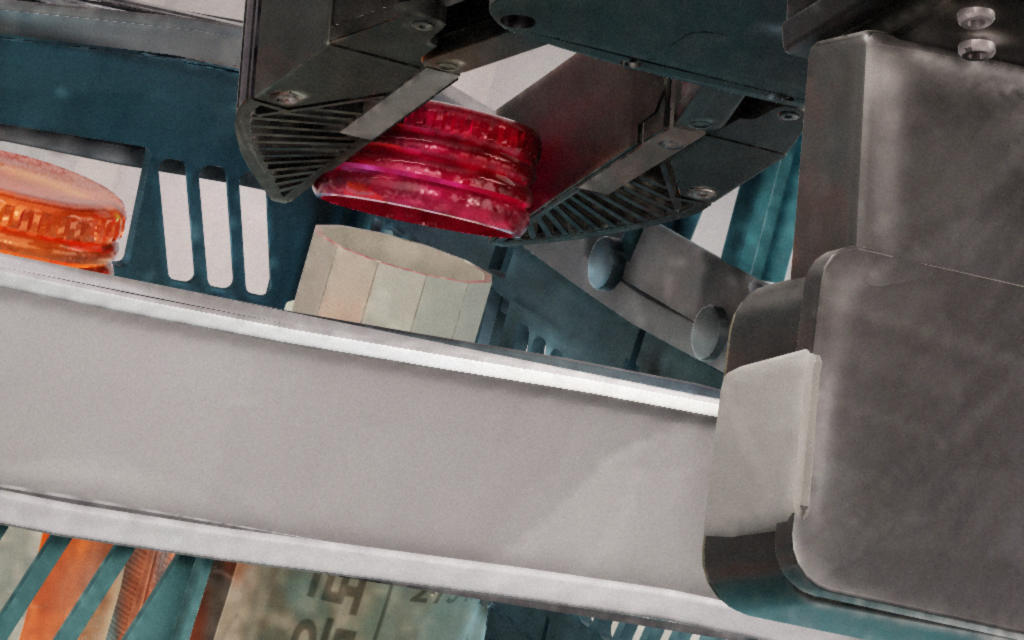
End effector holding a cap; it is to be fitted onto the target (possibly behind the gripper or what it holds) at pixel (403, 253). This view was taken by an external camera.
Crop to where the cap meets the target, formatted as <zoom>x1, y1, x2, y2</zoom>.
<zoom>260, 0, 620, 360</zoom>
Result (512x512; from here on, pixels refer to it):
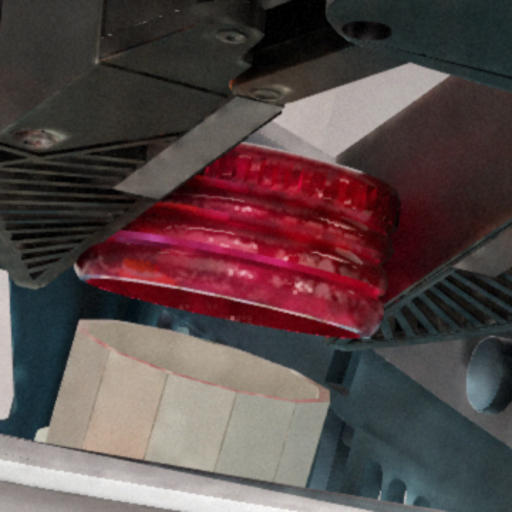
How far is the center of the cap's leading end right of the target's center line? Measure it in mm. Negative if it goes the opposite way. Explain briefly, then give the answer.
Lower end at [223, 310], target at [204, 360]
Gap along the axis ≈ 6.6 mm
Pushed straight on, it lands at [208, 361]
Its miss has a component of 4.4 px right
Scale that way ≈ 8.11 px/mm
Offset = 4.4 / 8.11 = 0.5 mm
Final answer: 0.5
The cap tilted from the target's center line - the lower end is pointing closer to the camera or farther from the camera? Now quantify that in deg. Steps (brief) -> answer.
If it were straight, the cap would be seen about 81° from end-on
It's seen about 93° from end-on
Its top leans 93 - 81 = 12° farther from the camera, so its lower end points closer to the camera
Final answer: closer, 12°
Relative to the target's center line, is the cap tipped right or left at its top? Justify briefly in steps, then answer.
Lower end at [223, 310]
10 mm back along its center line: [239, 231]
If it were straight, that would be at [245, 233]
The difference has a component of 6.3 px left
At about 8.13 px/mm, that's 6.3 / 8.13 = 0.8 mm
Its top leans asin(0.8 / 10) = 5° that way, so its lower end points right
Final answer: left
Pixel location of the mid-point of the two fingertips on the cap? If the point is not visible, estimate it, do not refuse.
[189, 222]
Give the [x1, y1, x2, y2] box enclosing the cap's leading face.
[71, 277, 373, 342]
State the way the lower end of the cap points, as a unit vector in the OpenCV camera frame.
[-0.20, 0.98, -0.04]
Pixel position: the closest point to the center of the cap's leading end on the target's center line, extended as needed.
[219, 309]
